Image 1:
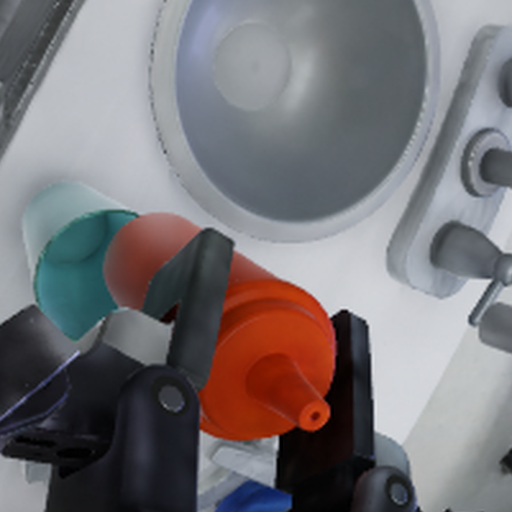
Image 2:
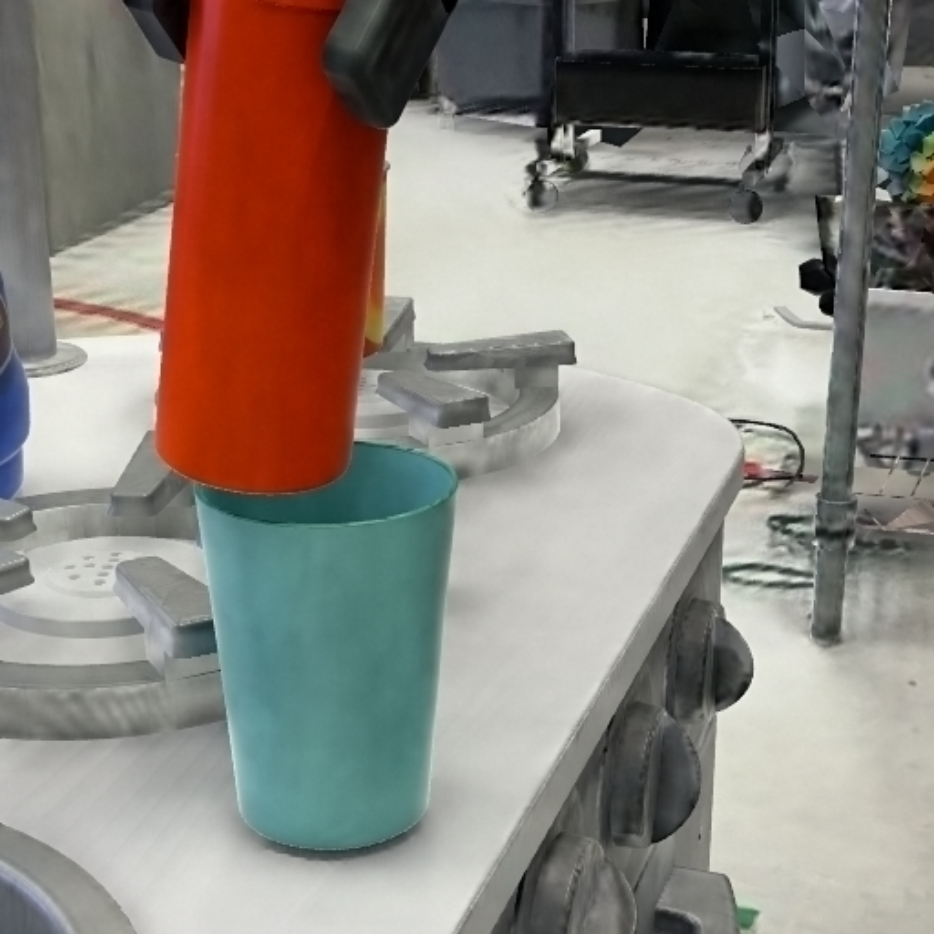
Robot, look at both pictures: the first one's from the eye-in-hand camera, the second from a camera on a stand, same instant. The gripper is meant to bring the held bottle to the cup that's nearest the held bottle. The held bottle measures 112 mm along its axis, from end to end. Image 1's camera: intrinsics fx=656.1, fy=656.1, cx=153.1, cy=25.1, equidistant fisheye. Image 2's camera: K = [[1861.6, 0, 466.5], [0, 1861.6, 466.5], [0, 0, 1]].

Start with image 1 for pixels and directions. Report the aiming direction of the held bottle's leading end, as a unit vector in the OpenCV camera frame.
[-0.22, 0.11, 0.97]
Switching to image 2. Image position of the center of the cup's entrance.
(327, 480)
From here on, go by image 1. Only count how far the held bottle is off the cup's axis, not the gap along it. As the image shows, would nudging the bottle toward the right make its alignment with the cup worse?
Yes
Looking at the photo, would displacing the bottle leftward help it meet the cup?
Yes
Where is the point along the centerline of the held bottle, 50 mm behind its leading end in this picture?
(203, 312)
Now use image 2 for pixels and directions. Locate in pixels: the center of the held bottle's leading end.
(252, 455)
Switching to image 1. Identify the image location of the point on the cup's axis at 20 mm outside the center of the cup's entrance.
(126, 304)
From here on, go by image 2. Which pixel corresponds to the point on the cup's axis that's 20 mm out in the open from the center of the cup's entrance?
(324, 375)
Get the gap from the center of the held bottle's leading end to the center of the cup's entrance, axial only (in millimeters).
7.9 mm
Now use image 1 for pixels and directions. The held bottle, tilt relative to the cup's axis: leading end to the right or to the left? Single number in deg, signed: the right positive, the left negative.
6
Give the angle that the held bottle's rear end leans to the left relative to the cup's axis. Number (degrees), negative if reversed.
6
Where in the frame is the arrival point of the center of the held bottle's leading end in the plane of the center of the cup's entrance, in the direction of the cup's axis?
(149, 257)
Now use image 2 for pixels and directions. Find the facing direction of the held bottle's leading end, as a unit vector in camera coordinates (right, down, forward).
[-0.13, 0.91, 0.40]
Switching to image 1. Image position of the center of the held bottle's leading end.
(157, 264)
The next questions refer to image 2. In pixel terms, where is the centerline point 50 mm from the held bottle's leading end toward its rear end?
(279, 183)
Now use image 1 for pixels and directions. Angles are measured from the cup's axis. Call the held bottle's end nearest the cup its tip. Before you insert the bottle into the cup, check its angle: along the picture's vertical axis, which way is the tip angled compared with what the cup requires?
Down
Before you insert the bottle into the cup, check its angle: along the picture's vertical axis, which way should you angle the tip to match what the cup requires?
Up
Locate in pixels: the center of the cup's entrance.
(108, 280)
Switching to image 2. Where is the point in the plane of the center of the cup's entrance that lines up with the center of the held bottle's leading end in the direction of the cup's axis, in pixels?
(254, 496)
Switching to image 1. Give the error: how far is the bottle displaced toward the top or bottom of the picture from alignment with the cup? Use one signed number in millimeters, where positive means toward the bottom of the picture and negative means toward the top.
-6.7 mm
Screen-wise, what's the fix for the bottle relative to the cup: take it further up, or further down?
Take it further down on the screen.
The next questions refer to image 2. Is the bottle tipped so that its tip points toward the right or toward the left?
Its tip points toward the left.
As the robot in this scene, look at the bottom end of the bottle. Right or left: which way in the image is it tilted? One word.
left
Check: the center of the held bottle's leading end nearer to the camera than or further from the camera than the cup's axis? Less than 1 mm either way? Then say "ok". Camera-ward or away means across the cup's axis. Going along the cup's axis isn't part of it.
Nearer
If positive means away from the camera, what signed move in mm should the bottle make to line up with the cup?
+7.9 mm
